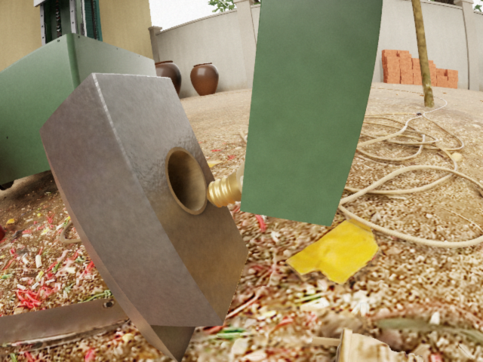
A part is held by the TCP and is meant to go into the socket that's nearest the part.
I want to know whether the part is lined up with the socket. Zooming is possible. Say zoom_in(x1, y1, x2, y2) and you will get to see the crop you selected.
zoom_in(110, 100, 290, 280)
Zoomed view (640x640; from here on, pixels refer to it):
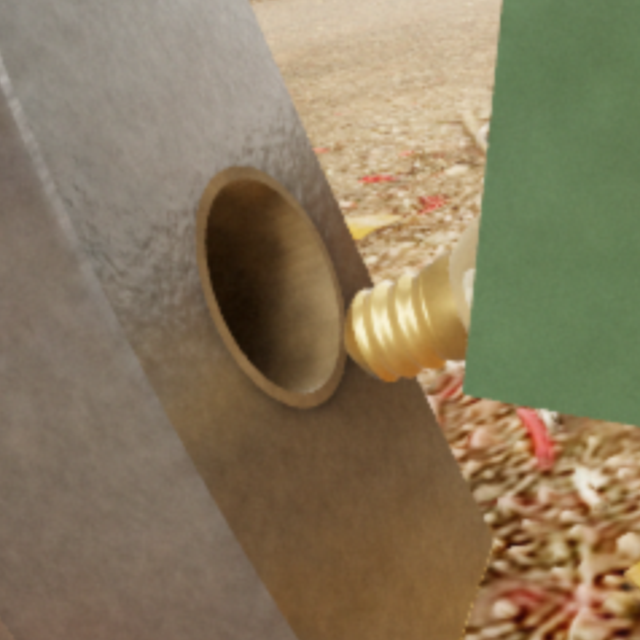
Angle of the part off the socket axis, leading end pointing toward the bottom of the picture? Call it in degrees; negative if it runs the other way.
1
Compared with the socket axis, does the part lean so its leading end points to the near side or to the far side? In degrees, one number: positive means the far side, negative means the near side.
2
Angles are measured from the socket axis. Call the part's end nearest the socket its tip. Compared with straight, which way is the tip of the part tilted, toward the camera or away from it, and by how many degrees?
Away from the camera, 2°
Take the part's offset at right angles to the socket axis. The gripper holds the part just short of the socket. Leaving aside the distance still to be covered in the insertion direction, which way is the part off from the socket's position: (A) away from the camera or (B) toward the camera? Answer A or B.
A
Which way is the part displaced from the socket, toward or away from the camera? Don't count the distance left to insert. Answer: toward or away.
away
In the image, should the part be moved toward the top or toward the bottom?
Top
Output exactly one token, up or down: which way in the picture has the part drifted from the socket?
down
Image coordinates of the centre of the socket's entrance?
[278, 283]
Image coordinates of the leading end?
[353, 344]
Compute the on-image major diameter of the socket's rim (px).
226
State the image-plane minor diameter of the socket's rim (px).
116
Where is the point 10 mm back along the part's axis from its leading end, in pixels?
[444, 313]
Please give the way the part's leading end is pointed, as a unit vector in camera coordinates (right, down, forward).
[-0.88, 0.31, 0.35]
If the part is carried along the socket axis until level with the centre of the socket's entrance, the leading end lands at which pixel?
[312, 357]
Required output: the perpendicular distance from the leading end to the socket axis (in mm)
8.0
